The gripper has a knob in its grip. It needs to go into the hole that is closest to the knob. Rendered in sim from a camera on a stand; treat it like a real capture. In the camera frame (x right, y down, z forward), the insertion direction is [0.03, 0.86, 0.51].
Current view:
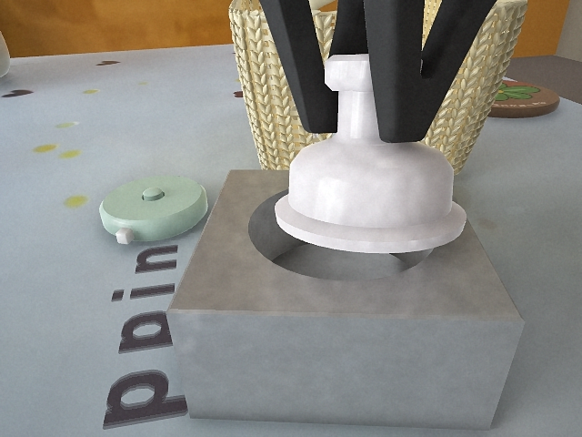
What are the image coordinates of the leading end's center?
x=366, y=216

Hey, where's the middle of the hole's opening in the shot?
x=341, y=222

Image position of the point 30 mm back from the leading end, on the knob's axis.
x=372, y=109

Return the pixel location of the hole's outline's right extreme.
x=437, y=227

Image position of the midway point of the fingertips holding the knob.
x=360, y=137

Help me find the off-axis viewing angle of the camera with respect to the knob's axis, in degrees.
71.1 degrees

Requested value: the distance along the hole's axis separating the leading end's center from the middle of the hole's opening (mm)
6 mm

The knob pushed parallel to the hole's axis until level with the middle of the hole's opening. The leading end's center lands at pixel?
x=365, y=233

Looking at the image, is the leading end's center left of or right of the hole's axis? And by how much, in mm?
Right, 8 mm

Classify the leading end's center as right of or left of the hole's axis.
Right

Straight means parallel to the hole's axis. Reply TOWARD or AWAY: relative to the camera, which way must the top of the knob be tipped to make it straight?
TOWARD

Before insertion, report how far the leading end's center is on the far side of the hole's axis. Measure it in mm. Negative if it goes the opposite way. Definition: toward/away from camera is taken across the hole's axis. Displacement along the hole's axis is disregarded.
-6

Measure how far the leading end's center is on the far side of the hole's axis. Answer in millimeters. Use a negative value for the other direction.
-6

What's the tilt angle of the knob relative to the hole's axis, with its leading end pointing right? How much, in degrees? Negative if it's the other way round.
0.7

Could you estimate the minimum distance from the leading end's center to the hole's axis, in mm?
9 mm
